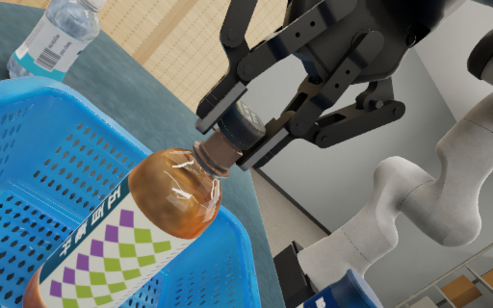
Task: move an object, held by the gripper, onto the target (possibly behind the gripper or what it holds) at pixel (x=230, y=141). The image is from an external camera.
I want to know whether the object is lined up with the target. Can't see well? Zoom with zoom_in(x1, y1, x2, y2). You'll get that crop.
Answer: zoom_in(180, 90, 280, 190)
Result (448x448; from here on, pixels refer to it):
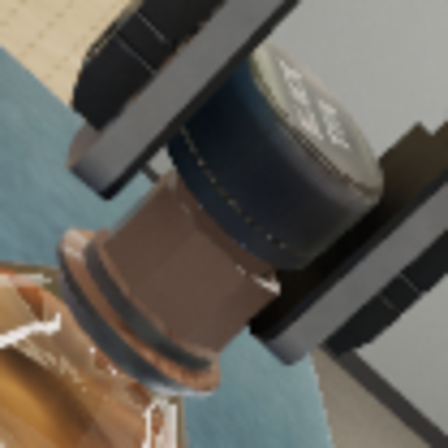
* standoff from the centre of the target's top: 6 mm
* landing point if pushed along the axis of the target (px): [208, 214]
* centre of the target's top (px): [225, 229]
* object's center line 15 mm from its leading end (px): [312, 119]
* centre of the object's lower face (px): [236, 186]
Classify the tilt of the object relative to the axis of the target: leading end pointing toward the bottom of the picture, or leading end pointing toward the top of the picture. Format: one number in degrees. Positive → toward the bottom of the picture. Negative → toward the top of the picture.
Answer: -3
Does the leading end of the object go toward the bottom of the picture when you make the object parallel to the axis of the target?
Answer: yes
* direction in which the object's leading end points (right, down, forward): [-0.72, 0.58, 0.37]
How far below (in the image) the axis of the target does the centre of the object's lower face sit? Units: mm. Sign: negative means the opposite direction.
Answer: -3
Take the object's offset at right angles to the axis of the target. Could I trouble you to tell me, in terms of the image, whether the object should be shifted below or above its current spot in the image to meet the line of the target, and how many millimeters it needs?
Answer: Below, 3 mm
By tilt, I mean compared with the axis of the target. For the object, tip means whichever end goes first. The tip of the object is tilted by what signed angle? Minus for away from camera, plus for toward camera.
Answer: -10°
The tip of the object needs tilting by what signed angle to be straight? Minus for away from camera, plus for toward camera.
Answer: +10°
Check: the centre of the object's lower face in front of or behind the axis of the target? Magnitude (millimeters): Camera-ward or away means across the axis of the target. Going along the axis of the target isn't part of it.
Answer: Unclear from this view: somewhere between 8 mm in front and 5 mm behind. A closer look or another angle would help.
